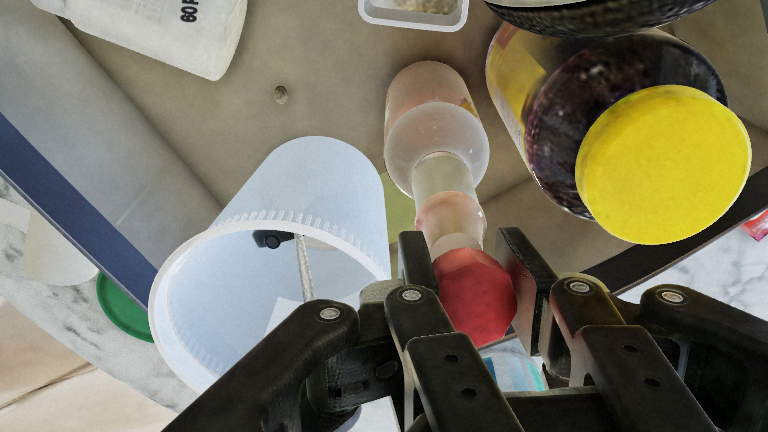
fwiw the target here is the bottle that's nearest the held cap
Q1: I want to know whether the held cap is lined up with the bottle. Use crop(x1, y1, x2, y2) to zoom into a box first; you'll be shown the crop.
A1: crop(350, 140, 570, 360)
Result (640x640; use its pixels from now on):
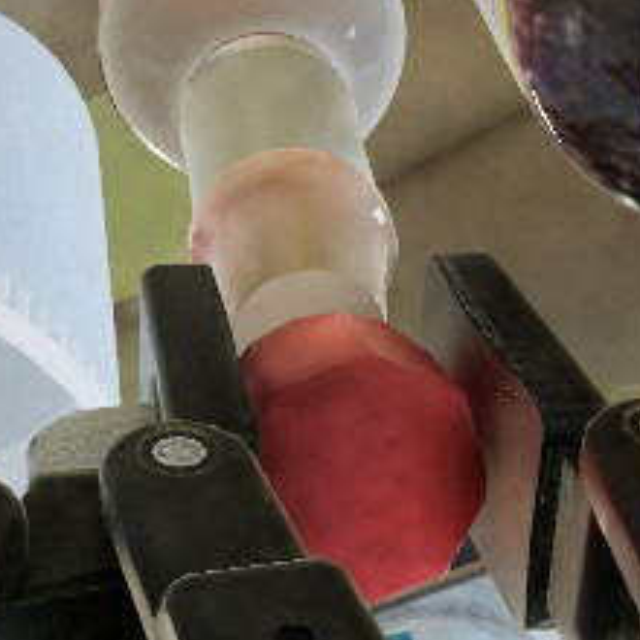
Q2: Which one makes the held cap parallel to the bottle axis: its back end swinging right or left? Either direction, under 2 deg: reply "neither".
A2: left
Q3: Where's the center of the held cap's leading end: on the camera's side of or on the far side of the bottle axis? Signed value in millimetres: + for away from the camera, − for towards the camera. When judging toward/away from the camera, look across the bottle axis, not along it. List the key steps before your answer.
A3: Leading end at (328, 428), bottle at (308, 336)
Gap along the axis ≈ 25.2 mm
Pushed straight on, it lands at (303, 297)
Its miss has a component of 39.0 px towards the camera
Scale that way ≈ 7.34 px/mm
Offset = 39.0 / 7.34 = 5.3 mm
Answer: -5.3
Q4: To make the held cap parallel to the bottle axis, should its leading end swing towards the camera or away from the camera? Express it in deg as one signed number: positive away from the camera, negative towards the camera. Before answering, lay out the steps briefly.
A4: If it were straight, the held cap would be seen about 37° from end-on
It's seen about 24° from end-on
Its back end leans 37 - 24 = 13° towards the camera, so its leading end points away from the camera
Answer: -13
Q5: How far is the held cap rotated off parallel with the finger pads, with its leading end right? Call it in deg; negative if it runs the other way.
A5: 0
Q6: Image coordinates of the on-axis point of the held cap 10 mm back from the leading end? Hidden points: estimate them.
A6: (350, 467)
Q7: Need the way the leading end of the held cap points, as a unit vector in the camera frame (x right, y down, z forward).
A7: [-0.07, -0.24, 0.97]
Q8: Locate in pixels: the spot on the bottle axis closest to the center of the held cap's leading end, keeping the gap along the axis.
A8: (333, 470)
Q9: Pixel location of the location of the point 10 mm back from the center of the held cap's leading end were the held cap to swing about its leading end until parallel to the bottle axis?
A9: (340, 491)
